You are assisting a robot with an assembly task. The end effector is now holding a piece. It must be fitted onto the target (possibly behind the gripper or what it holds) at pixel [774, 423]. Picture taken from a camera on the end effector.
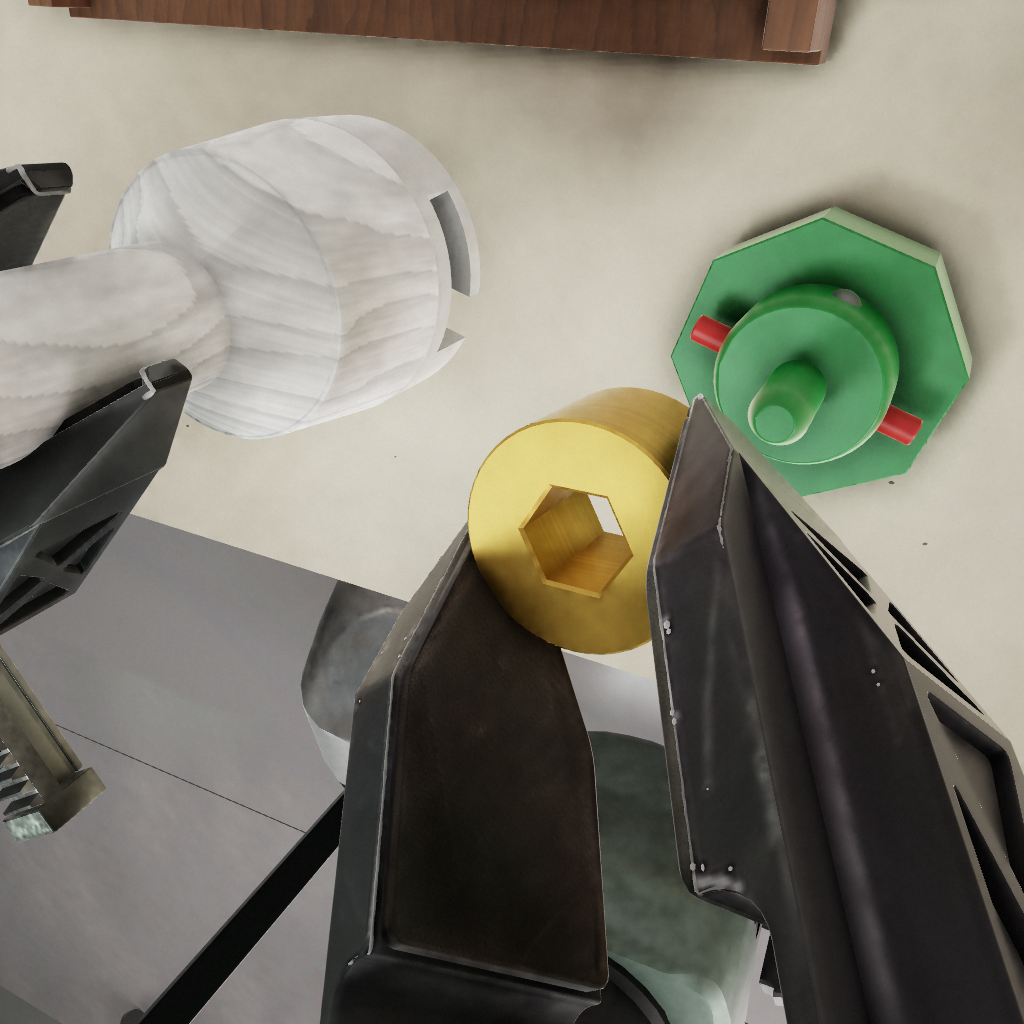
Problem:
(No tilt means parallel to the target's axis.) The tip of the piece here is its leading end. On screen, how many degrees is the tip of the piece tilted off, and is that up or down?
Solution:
7°, down
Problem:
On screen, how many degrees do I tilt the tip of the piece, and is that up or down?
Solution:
7°, up
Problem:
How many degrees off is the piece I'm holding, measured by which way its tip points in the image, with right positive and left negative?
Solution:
2°
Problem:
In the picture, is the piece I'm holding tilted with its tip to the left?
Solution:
No
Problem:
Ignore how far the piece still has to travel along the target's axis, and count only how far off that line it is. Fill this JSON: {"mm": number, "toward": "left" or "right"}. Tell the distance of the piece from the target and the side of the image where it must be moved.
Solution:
{"mm": 10, "toward": "right"}
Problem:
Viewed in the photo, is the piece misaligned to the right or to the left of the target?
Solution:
Left
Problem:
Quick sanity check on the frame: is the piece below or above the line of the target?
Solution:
Above
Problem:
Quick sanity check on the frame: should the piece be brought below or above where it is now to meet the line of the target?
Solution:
Below
